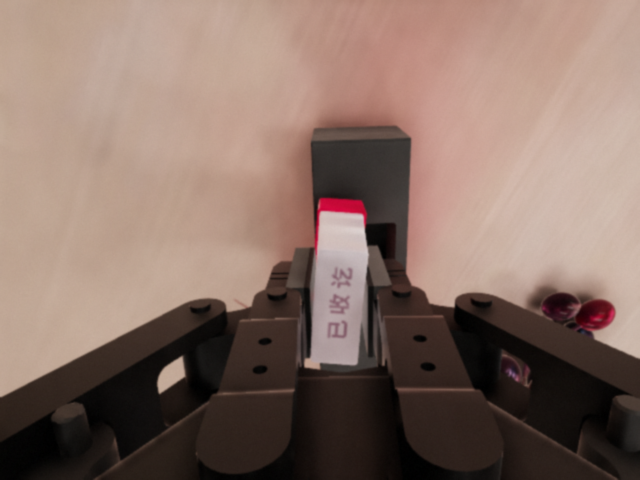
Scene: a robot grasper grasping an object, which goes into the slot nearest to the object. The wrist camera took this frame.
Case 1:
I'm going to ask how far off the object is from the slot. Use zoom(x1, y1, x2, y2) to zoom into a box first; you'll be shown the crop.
zoom(210, 40, 540, 370)
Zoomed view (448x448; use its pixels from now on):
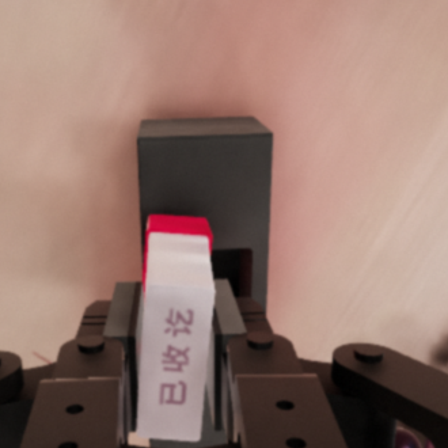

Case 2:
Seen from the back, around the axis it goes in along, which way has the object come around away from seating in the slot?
Clockwise

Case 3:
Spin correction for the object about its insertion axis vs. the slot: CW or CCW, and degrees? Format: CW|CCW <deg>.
CCW 6

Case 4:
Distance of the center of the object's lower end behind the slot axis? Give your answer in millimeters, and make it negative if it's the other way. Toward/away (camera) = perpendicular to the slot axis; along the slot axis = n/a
-14.3

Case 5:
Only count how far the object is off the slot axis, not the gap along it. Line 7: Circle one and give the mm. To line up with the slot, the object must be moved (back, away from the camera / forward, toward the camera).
Back, away from the camera, 14.3 mm

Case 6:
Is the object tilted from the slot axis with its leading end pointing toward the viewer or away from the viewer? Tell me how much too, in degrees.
Away, 5°

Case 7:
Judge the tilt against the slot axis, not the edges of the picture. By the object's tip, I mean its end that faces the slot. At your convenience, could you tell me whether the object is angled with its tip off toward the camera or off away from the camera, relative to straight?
Away

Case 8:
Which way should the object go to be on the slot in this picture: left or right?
right

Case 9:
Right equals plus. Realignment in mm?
13.0 mm

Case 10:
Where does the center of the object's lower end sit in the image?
x=172, y=277

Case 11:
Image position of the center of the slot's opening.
x=219, y=309

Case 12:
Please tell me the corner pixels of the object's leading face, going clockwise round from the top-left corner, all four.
x=148, y=213, x=207, y=217, x=195, y=338, x=138, y=333

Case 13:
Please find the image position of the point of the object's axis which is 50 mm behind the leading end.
x=174, y=339

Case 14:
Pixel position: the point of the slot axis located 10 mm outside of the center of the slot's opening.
x=222, y=323

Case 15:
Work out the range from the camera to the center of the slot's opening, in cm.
19.2 cm

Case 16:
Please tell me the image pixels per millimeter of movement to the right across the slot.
3.2

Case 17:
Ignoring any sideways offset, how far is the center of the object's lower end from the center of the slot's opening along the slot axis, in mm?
3.4 mm

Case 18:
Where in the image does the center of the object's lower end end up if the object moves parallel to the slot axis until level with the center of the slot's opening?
x=172, y=273

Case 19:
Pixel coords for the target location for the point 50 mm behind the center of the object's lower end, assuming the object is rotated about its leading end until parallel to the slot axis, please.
x=176, y=358
